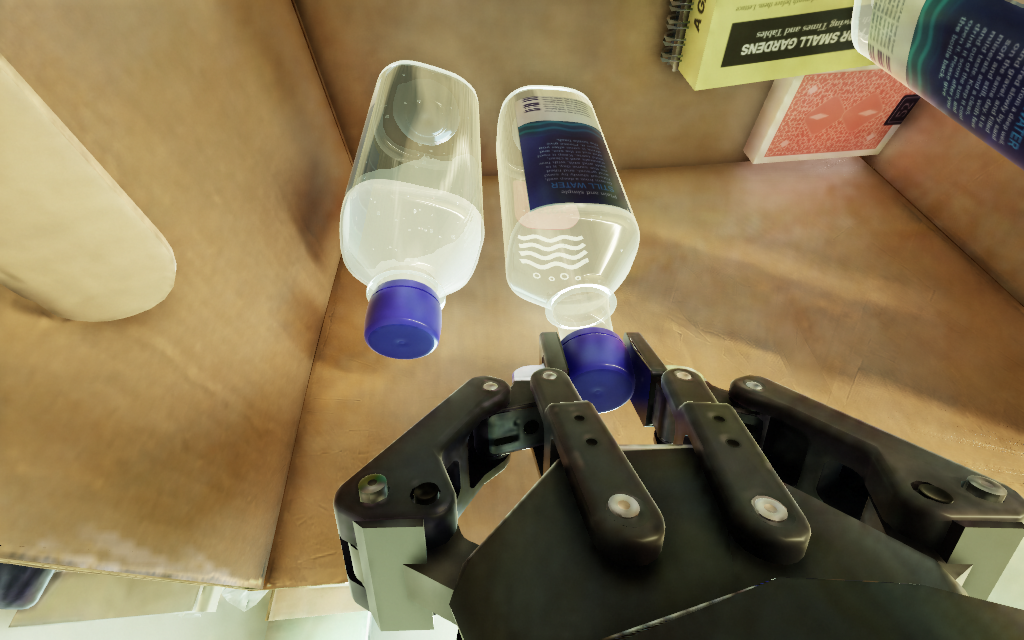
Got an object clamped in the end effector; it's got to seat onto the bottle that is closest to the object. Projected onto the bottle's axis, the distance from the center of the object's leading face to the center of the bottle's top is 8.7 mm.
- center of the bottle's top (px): (587, 341)
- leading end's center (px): (589, 351)
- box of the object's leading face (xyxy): [554, 325, 624, 375]
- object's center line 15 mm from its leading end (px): (595, 378)
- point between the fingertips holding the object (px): (588, 351)
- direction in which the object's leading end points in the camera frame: [0.00, -0.64, 0.77]
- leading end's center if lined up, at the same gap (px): (591, 358)
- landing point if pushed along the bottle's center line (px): (585, 334)
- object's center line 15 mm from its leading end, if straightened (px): (596, 384)
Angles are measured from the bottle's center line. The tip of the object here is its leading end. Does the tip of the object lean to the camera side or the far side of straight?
It leans to the far side, by 14°.
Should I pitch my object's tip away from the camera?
No.
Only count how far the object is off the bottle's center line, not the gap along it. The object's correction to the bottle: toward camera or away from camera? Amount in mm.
Away from camera, 6.2 mm.
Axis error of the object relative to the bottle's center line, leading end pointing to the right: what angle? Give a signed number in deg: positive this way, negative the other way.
0
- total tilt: 14°
